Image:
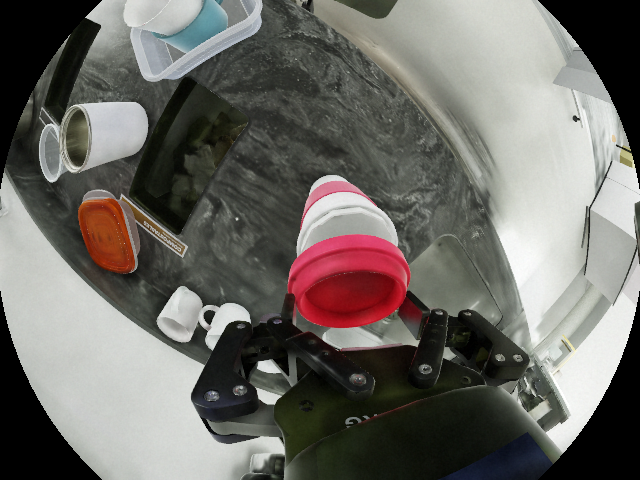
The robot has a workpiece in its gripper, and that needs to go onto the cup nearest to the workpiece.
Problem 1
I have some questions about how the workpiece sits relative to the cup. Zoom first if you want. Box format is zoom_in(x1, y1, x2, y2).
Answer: zoom_in(270, 190, 440, 360)
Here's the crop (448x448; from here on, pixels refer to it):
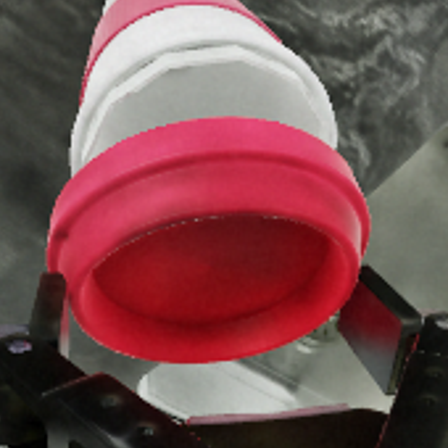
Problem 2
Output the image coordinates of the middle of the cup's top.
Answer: [212, 176]
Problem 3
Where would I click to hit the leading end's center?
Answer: [207, 234]
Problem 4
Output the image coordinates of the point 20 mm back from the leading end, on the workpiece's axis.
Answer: [215, 293]
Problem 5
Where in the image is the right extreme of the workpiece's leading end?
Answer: [358, 201]
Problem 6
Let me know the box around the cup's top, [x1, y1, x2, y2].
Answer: [84, 57, 332, 272]
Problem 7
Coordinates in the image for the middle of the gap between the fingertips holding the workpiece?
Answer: [205, 285]
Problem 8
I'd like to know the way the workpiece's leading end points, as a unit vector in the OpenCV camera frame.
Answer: [-0.03, -0.67, 0.74]
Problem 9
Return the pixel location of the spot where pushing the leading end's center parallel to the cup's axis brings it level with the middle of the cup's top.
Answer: [197, 192]
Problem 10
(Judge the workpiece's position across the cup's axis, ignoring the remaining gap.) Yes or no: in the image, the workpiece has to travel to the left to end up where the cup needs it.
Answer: No
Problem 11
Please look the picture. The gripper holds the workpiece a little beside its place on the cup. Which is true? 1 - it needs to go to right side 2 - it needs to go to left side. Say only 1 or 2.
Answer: 1
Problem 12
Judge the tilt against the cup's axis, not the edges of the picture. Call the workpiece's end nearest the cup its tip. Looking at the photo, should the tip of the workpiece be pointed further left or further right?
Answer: It should be pointed further left.
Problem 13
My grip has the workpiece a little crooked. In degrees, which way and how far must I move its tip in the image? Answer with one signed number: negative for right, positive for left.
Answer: 5°
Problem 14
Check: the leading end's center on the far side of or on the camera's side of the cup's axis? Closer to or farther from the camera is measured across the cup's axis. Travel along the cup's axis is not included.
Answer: Far side
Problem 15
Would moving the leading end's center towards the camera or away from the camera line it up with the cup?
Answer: Towards
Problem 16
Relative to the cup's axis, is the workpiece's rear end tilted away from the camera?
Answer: Yes
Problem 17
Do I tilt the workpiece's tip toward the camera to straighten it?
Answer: No.
